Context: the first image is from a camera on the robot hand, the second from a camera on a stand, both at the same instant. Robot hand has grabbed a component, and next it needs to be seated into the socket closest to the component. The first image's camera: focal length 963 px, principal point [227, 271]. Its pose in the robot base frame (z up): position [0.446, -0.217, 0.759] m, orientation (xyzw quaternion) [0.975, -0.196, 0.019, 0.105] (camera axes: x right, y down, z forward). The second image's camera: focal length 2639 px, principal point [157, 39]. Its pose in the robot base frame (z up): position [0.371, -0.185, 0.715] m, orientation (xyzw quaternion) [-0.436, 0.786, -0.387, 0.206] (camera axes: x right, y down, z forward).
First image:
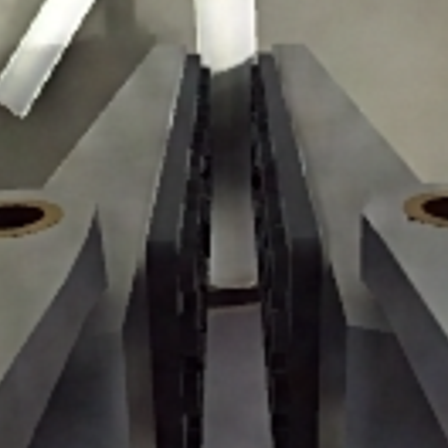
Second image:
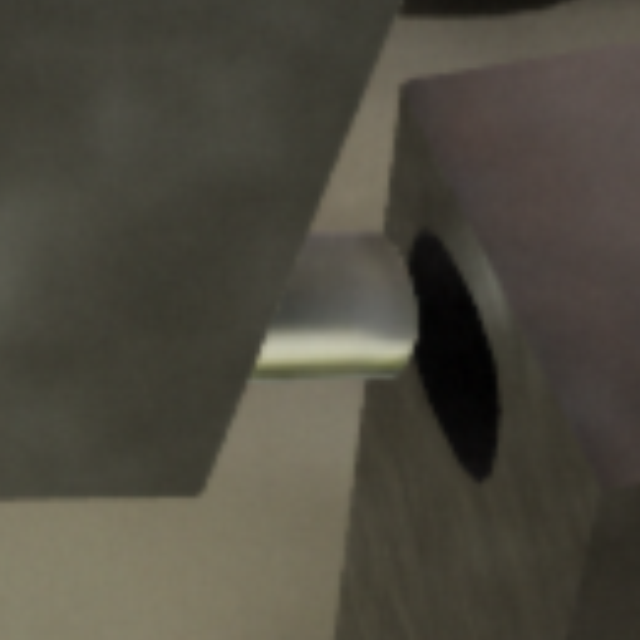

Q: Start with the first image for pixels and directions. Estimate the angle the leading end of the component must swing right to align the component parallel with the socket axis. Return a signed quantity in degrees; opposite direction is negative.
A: 3
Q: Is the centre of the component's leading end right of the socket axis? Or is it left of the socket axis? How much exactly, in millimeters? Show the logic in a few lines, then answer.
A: Leading end at [234, 281], socket at [232, 297]
Gap along the axis ≈ 3.4 mm
Pushed straight in, it lands at [236, 303]
Its miss has a component of 3.6 px right
Scale that way ≈ 6.76 px/mm
Offset = 3.6 / 6.76 = 0.5 mm
So: right, 0.5 mm
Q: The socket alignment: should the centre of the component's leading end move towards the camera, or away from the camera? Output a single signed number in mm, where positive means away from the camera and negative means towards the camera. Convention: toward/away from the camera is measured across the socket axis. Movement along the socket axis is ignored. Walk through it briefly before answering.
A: The first image: leading end at [234, 281], socket at [232, 297]
The second image: leading end at [394, 302], socket at [451, 354]
Let g be the gap along the axis, d the offset away from the first image's camera, and s the offset to the right in the first image
s ≈ 0.5 mm
In the first image it looks 2.3 mm out along the axis: 0.97 g + 0.23 d = 2.3
In the second image it looks -3.1 mm across the axis (down is positive): 0.63 d - 0.78 s = -3.1
Solving: g = 3.4 mm, d = -4.3 mm
So: 4.3
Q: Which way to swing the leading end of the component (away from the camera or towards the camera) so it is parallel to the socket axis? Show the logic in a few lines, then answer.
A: If it were straight, the component would be seen about 78° from end-on
It's seen about 69° from end-on
Its back end leans 78 - 69 = 9° towards the camera, so its leading end points away from the camera
So: towards
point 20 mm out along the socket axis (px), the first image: [220, 164]
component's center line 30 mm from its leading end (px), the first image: [227, 72]
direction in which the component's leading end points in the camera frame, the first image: [0.04, 0.94, 0.34]
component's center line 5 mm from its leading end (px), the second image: [300, 305]
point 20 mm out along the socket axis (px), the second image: [77, 424]
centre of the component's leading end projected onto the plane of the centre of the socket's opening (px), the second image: [456, 291]
